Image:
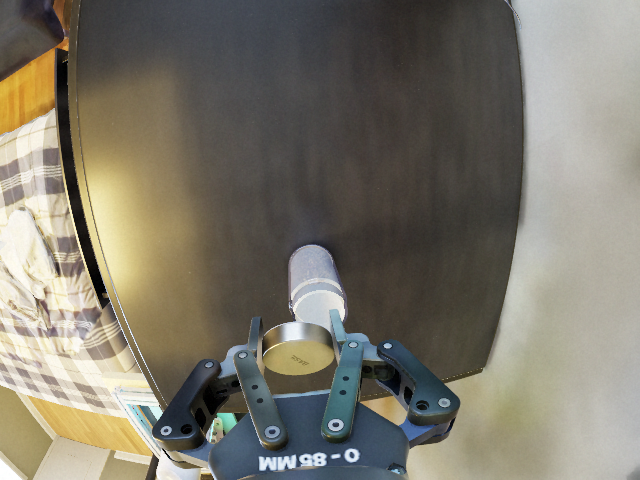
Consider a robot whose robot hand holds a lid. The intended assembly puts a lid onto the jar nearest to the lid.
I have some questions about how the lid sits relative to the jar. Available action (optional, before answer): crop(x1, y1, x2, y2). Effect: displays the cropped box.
crop(210, 230, 400, 420)
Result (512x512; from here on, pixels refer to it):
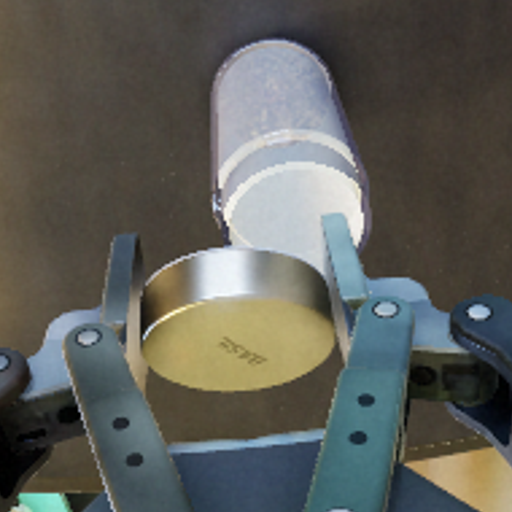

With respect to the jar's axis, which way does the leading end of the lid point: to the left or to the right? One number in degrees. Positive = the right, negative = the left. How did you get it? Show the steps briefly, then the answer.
Leading end at (234, 300)
10 mm back along its center line: (238, 336)
If it were straight, that would be at (236, 327)
The difference has a component of 0.0 px to the right
At about 4.38 px/mm, that's 0.0 / 4.38 = 0.0 mm
Its tail end leans asin(0.0 / 10) = 0° that way
Answer: 0

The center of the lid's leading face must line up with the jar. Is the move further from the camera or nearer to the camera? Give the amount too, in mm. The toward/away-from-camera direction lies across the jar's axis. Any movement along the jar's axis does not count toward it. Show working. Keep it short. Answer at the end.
Leading end at (234, 300), jar at (292, 203)
Gap along the axis ≈ 35.9 mm
Pushed straight on, it lands at (230, 219)
Its miss has a component of 9.5 px further from the camera
Scale that way ≈ 3.05 px/mm
Offset = 9.5 / 3.05 = 3.1 mm
Answer: Nearer, 3.1 mm

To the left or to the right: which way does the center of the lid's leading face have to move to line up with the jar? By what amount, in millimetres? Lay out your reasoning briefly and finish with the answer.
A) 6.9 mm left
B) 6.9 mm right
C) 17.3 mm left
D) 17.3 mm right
Leading end at (234, 300), jar at (292, 203)
Gap along the axis ≈ 35.9 mm
Pushed straight on, it lands at (230, 219)
Its miss has a component of 63.2 px to the left
Scale that way ≈ 3.65 px/mm
Offset = 63.2 / 3.65 = 17.3 mm
Answer: D

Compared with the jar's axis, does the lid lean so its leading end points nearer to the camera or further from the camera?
Nearer

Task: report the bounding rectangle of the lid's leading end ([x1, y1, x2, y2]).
[140, 245, 328, 346]

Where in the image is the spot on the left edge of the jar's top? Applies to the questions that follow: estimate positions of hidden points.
(214, 211)

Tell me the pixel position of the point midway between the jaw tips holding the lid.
(231, 252)

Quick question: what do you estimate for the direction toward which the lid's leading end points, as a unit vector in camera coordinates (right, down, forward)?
[-0.12, -0.61, 0.78]

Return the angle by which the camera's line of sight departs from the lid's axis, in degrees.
58 degrees

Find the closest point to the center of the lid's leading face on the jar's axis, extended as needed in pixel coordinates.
(306, 282)
